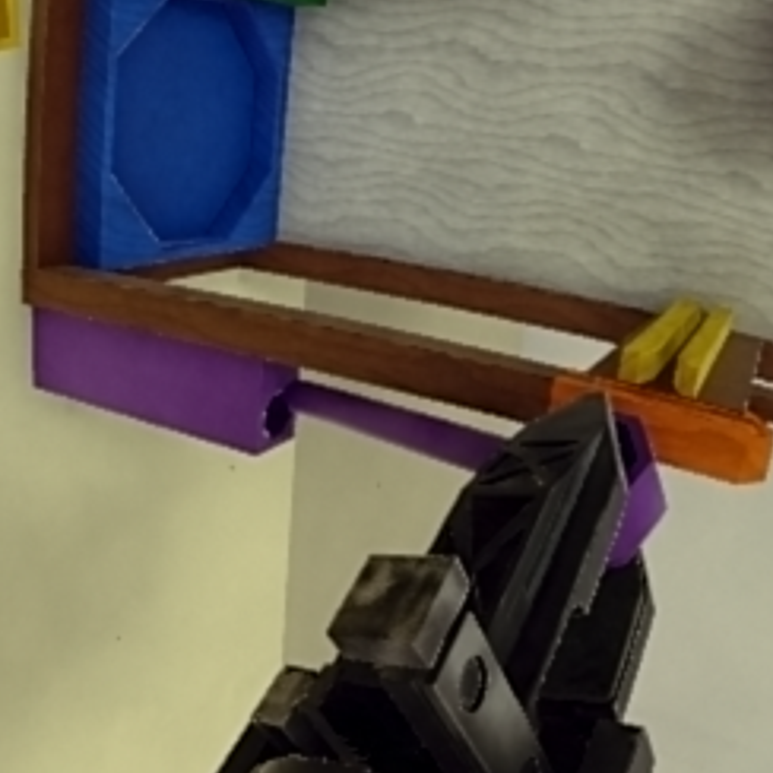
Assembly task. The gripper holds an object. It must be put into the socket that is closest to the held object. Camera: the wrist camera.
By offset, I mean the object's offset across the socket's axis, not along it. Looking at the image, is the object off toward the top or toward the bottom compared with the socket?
It's off toward the top of the image.

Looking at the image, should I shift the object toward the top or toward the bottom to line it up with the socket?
Shift it toward the bottom of the image.

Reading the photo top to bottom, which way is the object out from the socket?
Toward the top

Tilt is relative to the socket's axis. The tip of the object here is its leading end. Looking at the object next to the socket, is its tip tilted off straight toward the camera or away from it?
Its tip is tilted off away from the camera.

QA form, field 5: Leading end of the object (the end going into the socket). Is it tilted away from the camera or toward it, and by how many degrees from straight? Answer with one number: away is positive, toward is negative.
27°

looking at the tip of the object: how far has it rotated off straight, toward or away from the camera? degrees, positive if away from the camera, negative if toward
+27°
